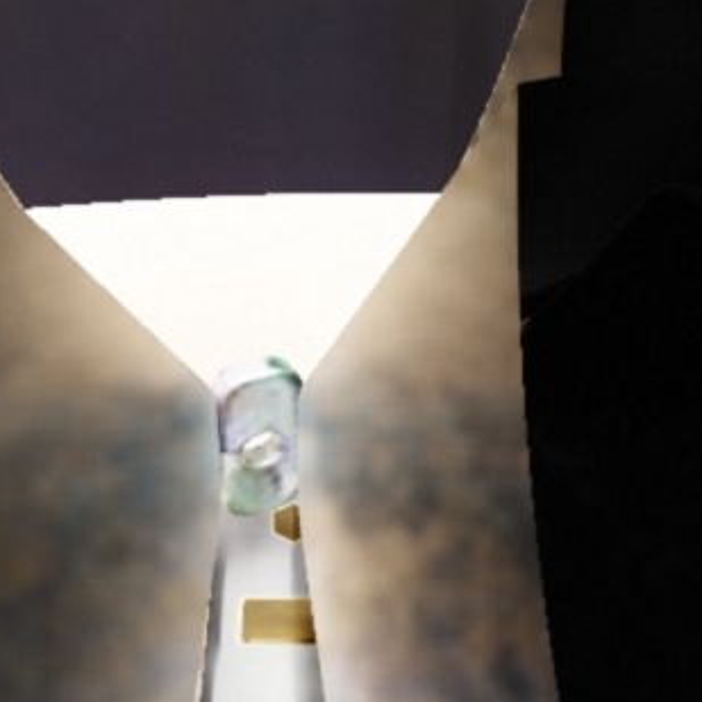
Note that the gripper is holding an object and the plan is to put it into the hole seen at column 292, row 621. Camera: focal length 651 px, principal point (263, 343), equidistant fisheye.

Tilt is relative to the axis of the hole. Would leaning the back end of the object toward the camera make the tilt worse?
No

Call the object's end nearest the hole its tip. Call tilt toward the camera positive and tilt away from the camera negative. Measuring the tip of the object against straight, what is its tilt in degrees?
+8°

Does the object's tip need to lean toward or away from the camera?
It needs to lean away from the camera.

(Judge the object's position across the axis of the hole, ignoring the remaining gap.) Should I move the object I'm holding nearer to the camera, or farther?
I should move it nearer.

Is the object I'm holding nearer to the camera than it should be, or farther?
It's farther than it should be.

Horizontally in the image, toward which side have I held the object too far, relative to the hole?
The left.

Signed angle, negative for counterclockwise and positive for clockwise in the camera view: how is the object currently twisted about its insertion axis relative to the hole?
-24°
